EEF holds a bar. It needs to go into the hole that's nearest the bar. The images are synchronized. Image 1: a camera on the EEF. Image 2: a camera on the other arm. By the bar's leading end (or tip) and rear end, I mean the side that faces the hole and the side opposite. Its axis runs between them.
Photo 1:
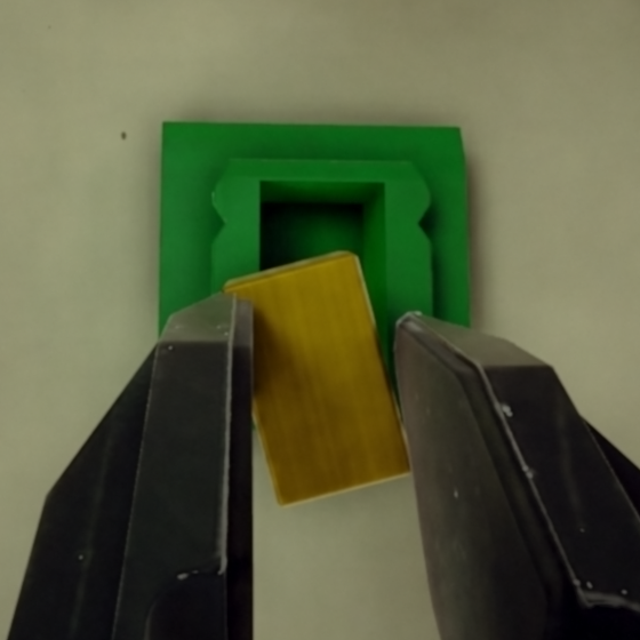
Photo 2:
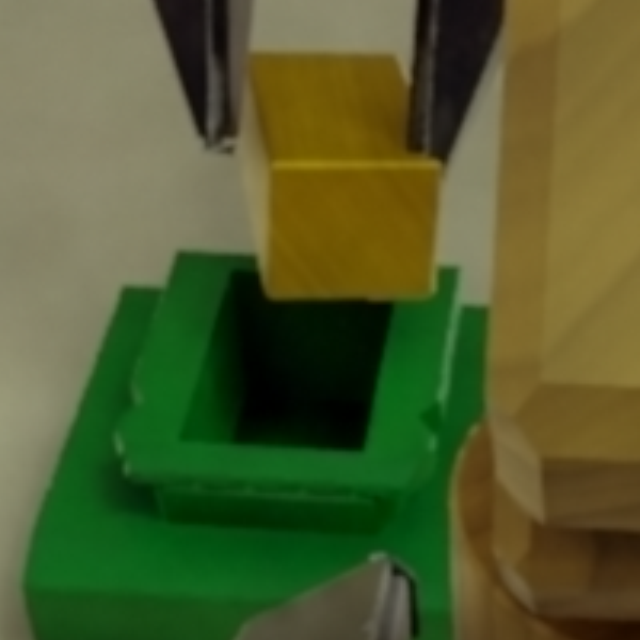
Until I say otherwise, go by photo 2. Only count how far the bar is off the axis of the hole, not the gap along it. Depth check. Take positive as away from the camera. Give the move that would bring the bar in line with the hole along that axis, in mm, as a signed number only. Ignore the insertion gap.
-10.6

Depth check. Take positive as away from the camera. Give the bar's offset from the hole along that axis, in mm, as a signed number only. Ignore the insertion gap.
+10.6

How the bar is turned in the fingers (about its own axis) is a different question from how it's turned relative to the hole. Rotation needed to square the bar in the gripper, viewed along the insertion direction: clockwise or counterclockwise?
Clockwise

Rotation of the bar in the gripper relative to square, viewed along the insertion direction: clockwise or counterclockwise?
Counterclockwise

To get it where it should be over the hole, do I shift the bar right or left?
left

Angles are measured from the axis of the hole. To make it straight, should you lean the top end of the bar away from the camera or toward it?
toward

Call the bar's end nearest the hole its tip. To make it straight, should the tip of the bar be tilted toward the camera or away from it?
The tip should be tilted 7° away from the camera.

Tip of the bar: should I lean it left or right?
Right.

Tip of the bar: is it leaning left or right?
Left.

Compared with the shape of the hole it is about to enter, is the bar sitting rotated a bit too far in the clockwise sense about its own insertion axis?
No

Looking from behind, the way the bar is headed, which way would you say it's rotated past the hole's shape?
Counterclockwise.

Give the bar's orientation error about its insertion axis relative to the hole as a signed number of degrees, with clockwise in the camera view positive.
-15°
